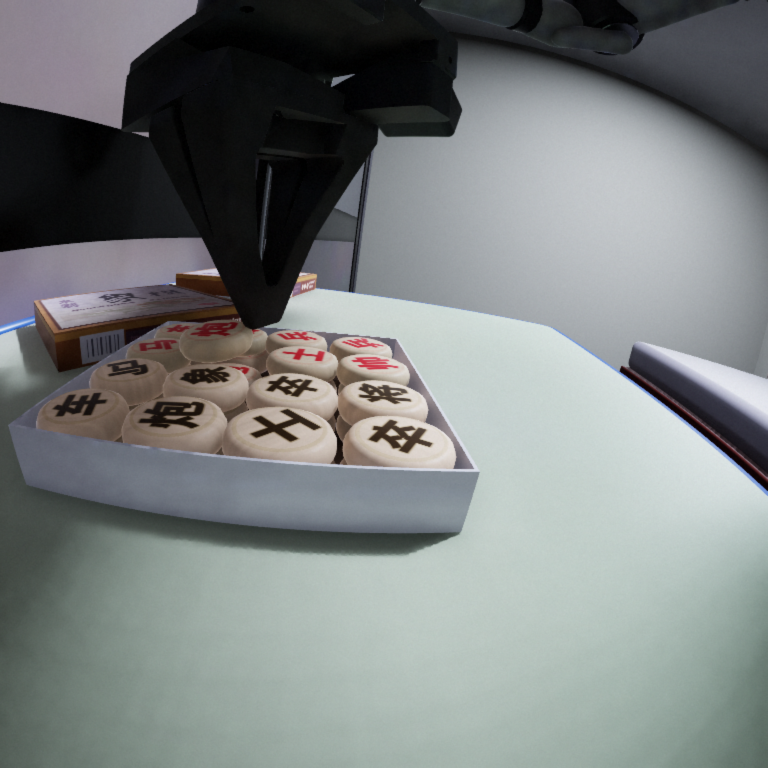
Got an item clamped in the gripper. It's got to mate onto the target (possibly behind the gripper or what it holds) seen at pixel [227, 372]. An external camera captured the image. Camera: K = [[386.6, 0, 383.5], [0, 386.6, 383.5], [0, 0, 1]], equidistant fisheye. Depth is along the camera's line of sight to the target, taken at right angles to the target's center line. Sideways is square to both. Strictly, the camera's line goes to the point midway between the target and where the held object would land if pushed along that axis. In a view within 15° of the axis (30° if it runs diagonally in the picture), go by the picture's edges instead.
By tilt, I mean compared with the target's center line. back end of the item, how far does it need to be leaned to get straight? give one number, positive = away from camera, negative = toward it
+4.5°
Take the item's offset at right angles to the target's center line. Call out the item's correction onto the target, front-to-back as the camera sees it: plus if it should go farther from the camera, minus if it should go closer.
+1.9 mm
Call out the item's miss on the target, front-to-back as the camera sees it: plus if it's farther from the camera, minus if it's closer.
-1.9 mm
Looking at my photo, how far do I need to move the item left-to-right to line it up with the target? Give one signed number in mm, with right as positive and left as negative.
+3.7 mm
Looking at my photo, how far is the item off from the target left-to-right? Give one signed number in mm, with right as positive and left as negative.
-3.7 mm
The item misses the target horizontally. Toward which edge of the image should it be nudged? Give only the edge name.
right
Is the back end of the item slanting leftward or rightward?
It slants leftward.
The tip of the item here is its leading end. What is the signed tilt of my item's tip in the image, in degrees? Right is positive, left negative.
6.9°
